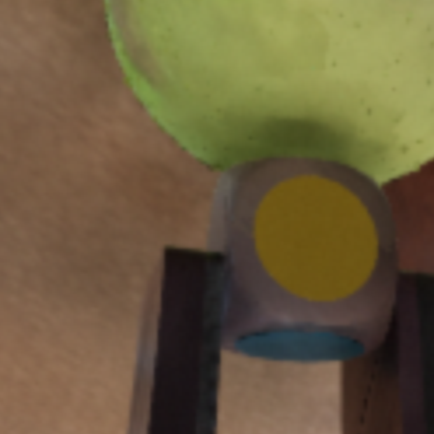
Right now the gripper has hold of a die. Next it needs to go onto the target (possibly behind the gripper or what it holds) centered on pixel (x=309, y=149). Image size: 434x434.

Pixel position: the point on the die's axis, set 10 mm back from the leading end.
(293, 263)
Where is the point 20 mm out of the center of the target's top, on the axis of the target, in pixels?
(308, 286)
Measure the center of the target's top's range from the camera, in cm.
13.8 cm
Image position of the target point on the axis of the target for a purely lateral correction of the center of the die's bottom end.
(309, 196)
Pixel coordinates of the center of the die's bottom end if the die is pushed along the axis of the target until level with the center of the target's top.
(296, 136)
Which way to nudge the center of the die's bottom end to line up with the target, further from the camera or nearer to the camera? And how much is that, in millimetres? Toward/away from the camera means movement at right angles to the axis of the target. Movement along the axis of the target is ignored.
further, 2.7 mm
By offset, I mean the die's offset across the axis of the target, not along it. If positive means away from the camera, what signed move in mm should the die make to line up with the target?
+2.7 mm
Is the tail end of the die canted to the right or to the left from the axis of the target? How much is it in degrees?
right, 0.3 deg
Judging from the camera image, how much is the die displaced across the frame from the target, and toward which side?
1.8 mm toward the left
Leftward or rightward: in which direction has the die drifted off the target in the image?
Leftward
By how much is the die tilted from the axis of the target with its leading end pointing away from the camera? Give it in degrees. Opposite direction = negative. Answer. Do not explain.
-14.8
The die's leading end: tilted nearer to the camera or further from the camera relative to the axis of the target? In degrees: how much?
nearer, 14.8 deg
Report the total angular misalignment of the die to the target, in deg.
14.8 deg
